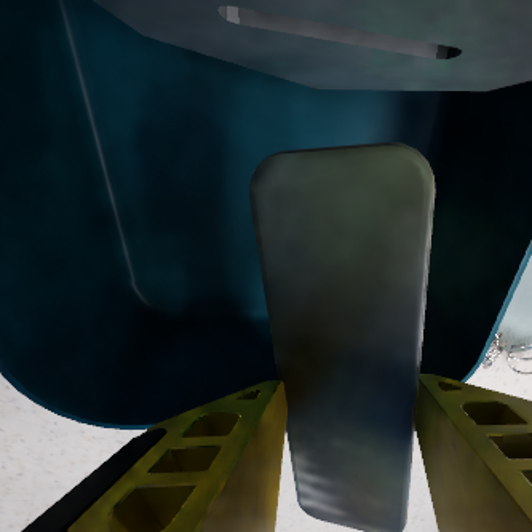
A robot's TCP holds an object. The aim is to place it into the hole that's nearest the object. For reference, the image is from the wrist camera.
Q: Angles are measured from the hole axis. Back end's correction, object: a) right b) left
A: b

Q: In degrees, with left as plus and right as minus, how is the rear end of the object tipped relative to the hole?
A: -9°

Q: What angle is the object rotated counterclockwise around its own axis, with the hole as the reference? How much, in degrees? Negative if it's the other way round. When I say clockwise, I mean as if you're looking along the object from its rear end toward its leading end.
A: 22

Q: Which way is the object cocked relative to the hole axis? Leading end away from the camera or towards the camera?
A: away

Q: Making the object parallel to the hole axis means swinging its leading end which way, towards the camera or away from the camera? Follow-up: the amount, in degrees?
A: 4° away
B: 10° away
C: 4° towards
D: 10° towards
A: C

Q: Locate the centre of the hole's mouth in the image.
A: (346, 35)

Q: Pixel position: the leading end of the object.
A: (334, 146)

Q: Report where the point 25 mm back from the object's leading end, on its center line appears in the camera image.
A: (339, 257)

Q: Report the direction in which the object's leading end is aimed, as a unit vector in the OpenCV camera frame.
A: [-0.05, -0.91, -0.41]

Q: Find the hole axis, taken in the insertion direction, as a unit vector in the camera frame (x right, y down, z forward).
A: [0.11, -0.87, -0.48]

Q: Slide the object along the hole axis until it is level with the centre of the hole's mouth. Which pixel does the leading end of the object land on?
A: (344, 35)
